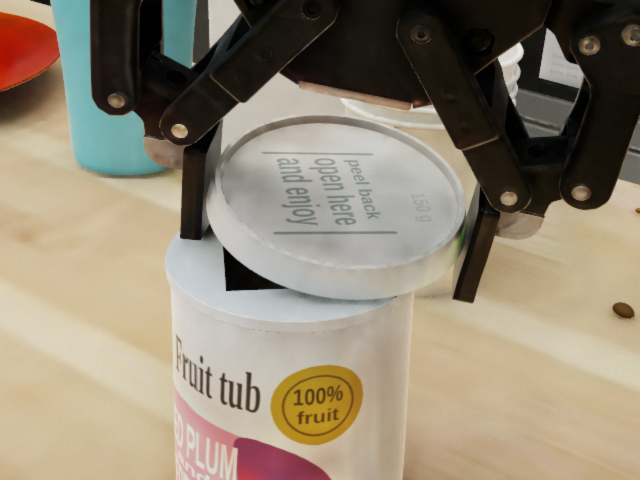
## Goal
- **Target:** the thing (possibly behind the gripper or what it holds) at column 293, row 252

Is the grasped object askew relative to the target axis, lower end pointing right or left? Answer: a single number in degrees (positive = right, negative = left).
-5
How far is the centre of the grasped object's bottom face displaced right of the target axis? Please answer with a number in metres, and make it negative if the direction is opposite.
0.0128
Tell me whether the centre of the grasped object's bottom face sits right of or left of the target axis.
right
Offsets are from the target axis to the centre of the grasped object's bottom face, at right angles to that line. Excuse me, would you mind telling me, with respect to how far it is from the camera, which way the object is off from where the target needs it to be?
Too far from the camera
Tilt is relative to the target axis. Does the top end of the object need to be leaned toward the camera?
No
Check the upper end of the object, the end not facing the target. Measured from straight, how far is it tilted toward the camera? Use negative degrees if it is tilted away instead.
13°
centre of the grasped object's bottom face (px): x=337, y=209
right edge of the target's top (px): x=421, y=255
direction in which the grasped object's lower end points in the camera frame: [-0.12, 0.76, 0.64]
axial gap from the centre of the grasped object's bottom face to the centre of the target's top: 0.0096 m
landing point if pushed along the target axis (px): x=336, y=237
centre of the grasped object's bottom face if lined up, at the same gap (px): x=294, y=223
